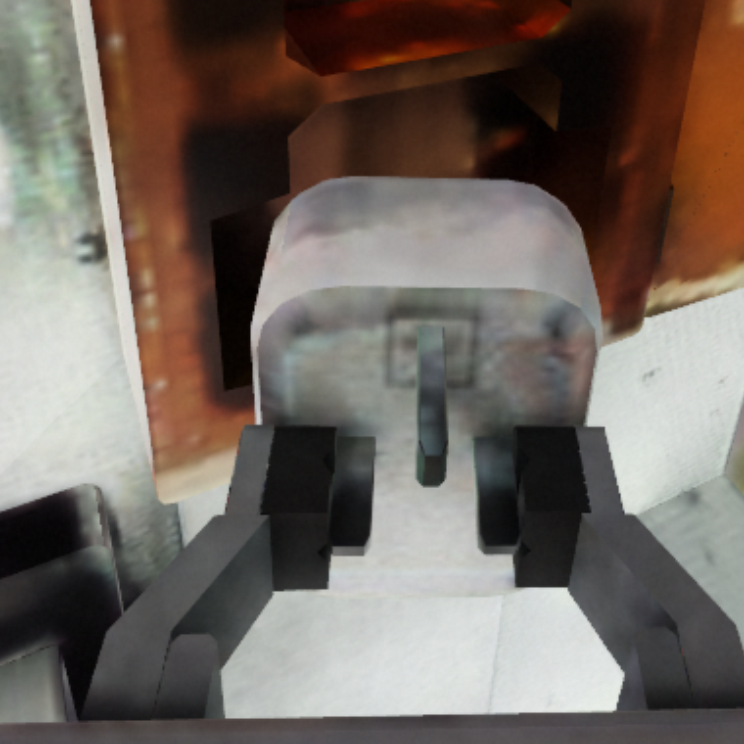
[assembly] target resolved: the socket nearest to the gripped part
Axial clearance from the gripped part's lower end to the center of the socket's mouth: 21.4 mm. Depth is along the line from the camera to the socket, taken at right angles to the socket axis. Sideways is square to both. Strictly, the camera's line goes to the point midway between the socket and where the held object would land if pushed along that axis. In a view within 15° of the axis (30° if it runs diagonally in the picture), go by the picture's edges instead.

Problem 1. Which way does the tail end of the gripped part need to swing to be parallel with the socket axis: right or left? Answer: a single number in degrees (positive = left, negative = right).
-22
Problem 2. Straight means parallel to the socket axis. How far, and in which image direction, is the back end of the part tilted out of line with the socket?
22° to the left
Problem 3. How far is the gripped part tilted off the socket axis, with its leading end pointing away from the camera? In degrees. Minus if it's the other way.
+11
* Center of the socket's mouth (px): [427, 250]
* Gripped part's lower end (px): [422, 332]
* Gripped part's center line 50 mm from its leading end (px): [423, 581]
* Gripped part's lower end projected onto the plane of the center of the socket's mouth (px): [380, 266]
